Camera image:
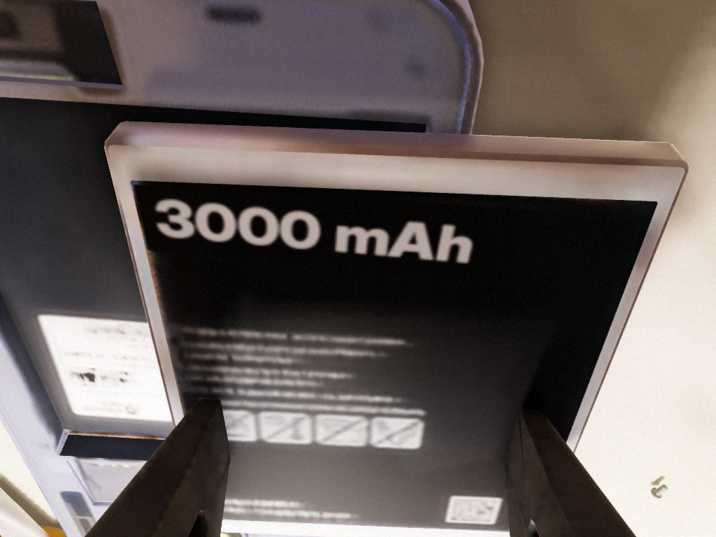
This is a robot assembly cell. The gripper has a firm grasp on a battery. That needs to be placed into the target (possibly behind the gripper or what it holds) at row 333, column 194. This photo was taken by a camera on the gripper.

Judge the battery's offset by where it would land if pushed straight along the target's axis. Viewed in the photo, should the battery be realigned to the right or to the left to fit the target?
Left
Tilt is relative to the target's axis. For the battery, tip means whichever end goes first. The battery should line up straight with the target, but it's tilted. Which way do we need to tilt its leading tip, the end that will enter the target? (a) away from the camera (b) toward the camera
b
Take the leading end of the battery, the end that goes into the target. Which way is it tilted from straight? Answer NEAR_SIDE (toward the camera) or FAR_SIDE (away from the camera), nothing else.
FAR_SIDE
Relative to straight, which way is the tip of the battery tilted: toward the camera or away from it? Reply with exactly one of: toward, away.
away
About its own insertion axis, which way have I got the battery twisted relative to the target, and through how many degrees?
Counterclockwise, through 1.6 degrees.
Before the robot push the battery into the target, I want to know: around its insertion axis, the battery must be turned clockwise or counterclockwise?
Clockwise
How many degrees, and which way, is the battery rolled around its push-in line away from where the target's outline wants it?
1.6° counterclockwise.
